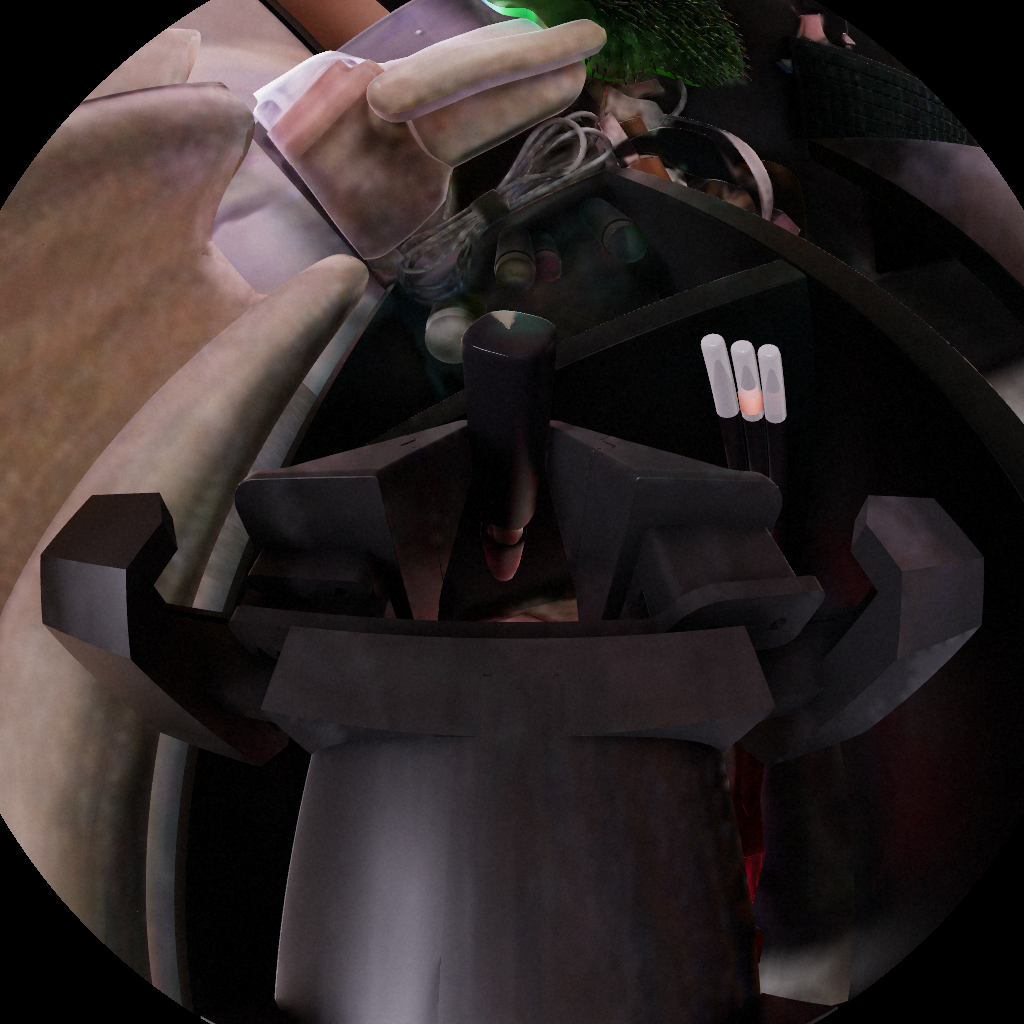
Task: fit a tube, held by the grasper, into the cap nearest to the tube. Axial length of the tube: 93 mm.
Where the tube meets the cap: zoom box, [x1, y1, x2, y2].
[480, 460, 620, 600]
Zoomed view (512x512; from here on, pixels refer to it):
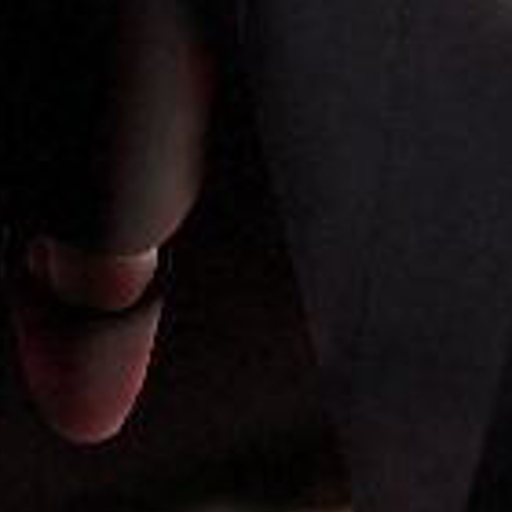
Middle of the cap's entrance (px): [85, 253]
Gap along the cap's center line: 1 mm
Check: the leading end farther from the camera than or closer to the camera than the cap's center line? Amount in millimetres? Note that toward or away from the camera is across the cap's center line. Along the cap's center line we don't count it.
Closer, 3 mm
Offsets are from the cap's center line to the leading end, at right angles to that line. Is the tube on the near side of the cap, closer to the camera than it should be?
Yes
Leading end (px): [103, 269]
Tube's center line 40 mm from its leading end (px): [103, 41]
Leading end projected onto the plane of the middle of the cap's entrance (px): [103, 276]
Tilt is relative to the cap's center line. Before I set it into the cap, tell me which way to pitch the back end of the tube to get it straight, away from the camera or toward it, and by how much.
Away from the camera by 5.5°
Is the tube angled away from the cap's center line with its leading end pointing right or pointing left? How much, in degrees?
Right, 1.0 deg
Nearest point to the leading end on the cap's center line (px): [85, 246]
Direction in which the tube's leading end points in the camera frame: [-0.01, 0.55, 0.84]
